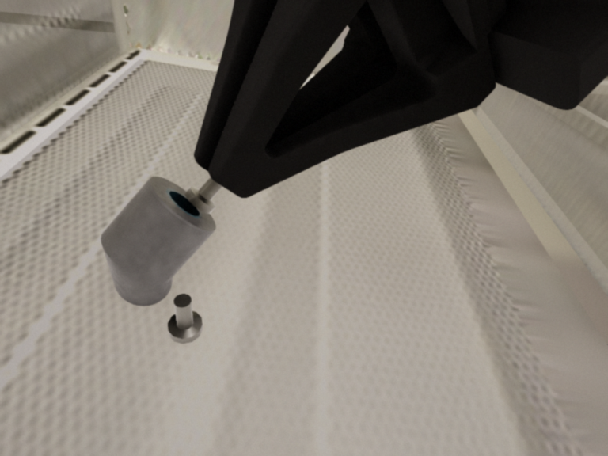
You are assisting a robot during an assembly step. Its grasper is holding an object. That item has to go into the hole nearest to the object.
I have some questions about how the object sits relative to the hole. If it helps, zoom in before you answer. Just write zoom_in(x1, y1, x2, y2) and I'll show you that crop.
zoom_in(140, 170, 240, 270)
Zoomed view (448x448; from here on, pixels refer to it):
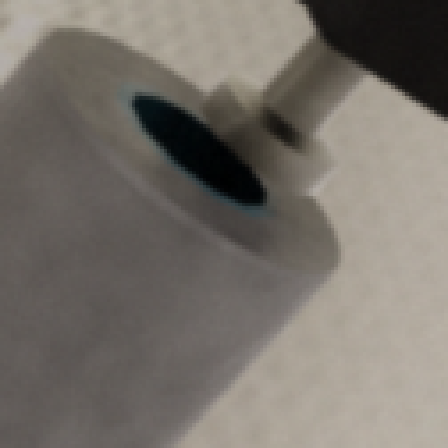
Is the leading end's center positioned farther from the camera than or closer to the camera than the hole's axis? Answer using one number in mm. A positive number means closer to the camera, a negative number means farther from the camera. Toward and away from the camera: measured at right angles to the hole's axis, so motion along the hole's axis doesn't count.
-1
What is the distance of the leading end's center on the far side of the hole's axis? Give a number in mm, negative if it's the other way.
1
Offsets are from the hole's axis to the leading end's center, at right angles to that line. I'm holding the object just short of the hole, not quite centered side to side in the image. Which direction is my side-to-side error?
Rightward.
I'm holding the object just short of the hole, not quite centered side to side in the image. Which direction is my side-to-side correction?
Leftward.
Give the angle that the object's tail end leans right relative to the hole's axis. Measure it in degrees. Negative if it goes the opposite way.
-1
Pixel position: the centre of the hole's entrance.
(200, 150)
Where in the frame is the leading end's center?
(258, 148)
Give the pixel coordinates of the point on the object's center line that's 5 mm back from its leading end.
(308, 90)
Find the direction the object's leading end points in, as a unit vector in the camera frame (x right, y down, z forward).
[-0.68, 0.72, 0.14]
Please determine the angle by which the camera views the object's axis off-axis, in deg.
74
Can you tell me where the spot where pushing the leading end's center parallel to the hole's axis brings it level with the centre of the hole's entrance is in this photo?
(236, 172)
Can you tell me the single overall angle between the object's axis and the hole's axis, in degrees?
1
